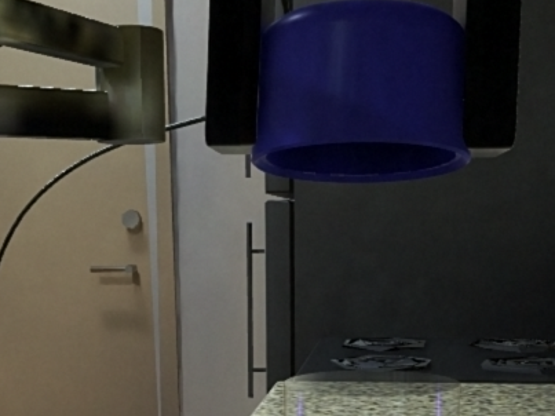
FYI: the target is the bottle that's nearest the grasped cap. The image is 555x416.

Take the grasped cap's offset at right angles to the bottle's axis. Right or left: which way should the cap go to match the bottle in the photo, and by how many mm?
Right, 1.8 mm

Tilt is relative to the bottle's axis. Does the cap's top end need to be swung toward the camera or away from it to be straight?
The top end needs to be swung toward the camera.

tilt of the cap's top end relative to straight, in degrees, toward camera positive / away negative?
-8°

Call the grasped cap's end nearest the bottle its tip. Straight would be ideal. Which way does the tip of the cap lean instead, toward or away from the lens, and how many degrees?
Toward the lens, 8°
